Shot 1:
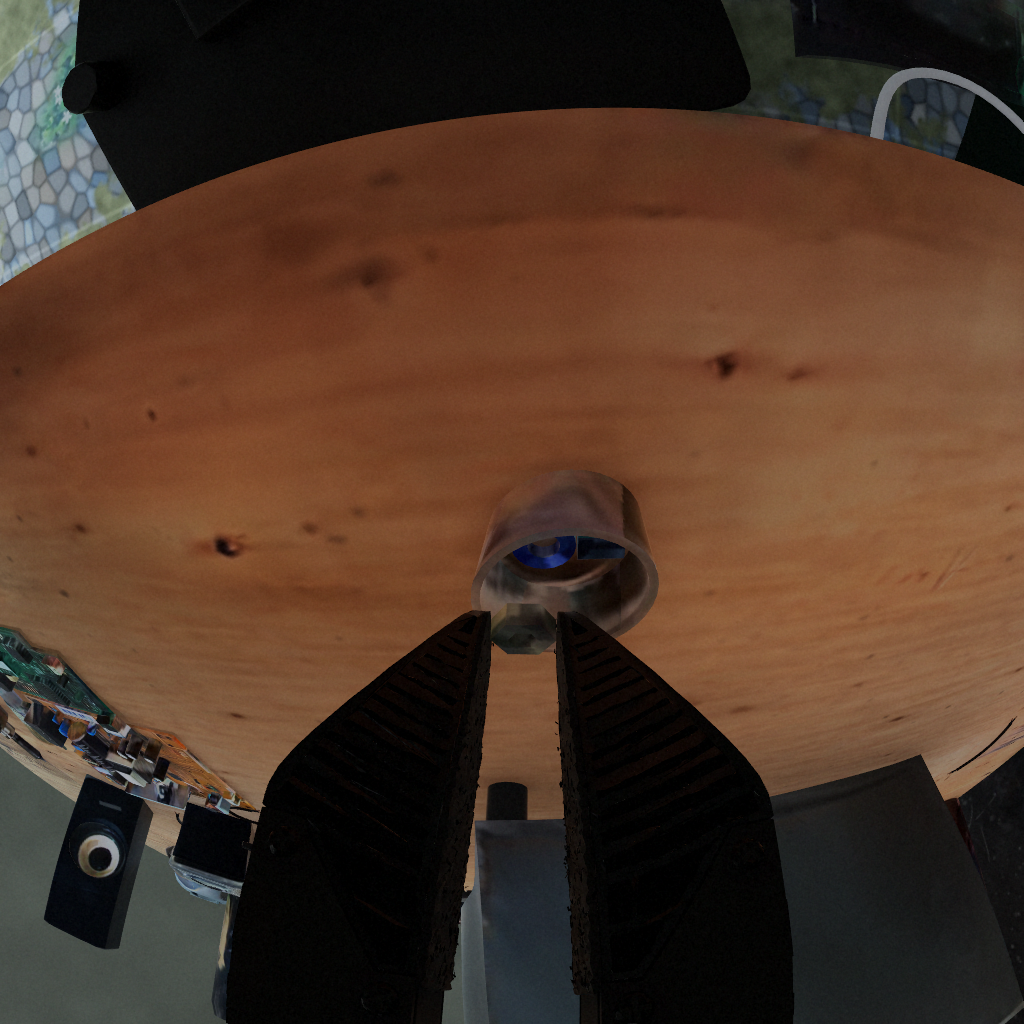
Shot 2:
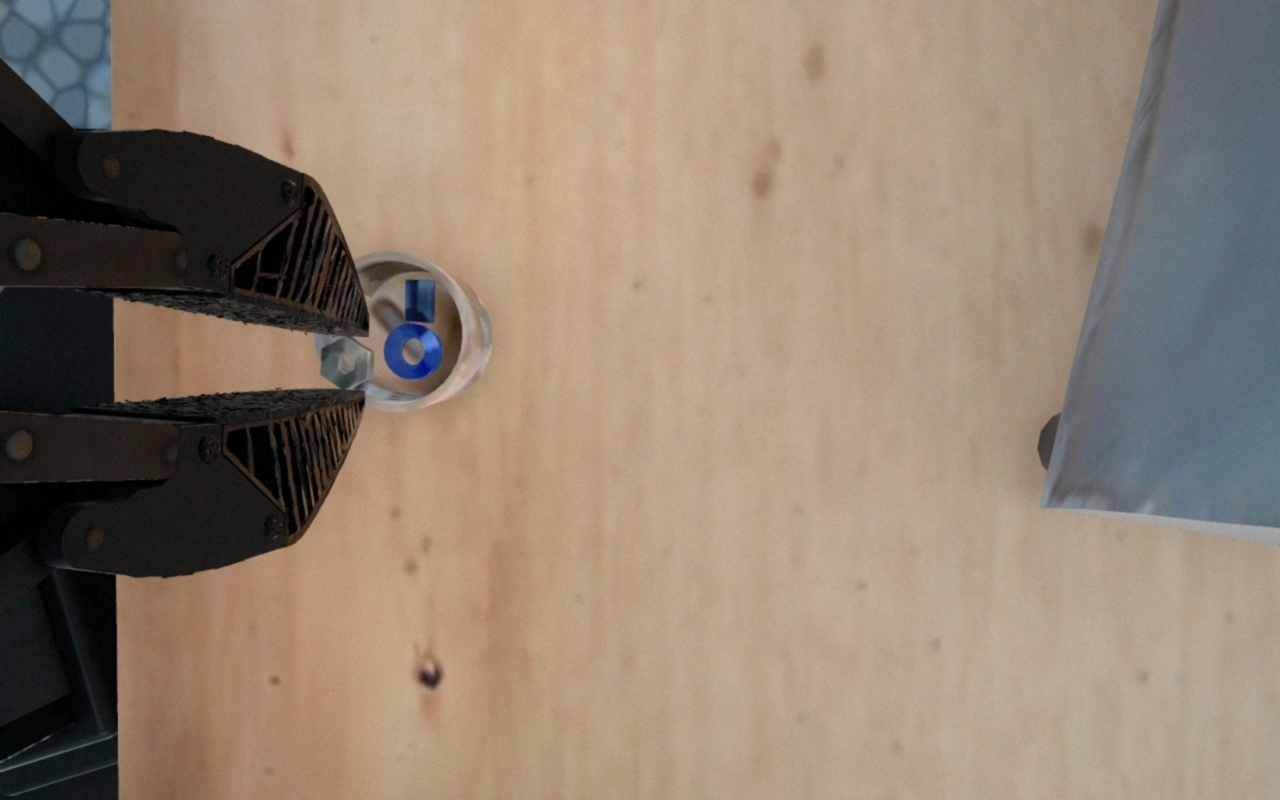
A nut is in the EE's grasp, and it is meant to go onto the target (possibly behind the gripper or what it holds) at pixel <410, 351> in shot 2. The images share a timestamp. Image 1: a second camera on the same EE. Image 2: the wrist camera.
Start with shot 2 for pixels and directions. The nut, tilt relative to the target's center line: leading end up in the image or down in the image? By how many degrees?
up, 1°

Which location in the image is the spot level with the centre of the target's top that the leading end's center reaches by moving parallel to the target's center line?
(392, 367)

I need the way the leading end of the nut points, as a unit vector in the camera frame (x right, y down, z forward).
[-0.02, -0.03, 1.00]

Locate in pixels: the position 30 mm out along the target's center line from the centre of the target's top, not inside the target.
(366, 344)

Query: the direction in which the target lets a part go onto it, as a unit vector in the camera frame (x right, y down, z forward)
[0.07, -0.01, 1.00]

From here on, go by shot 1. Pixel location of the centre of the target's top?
(543, 546)

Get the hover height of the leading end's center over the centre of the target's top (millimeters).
27 mm

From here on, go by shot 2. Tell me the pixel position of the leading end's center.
(351, 363)

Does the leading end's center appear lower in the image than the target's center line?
yes

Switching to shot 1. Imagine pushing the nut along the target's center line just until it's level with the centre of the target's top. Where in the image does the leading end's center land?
(523, 531)

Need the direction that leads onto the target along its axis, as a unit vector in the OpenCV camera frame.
[0.02, -0.64, 0.77]

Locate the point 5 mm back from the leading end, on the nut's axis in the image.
(523, 640)

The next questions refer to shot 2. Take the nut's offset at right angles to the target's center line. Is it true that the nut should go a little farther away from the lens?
No

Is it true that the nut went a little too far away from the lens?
Yes

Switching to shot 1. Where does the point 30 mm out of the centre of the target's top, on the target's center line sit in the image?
(547, 647)

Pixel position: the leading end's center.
(523, 619)

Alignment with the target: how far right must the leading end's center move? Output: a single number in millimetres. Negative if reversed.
+5

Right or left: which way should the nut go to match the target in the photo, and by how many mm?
Right, 5 mm
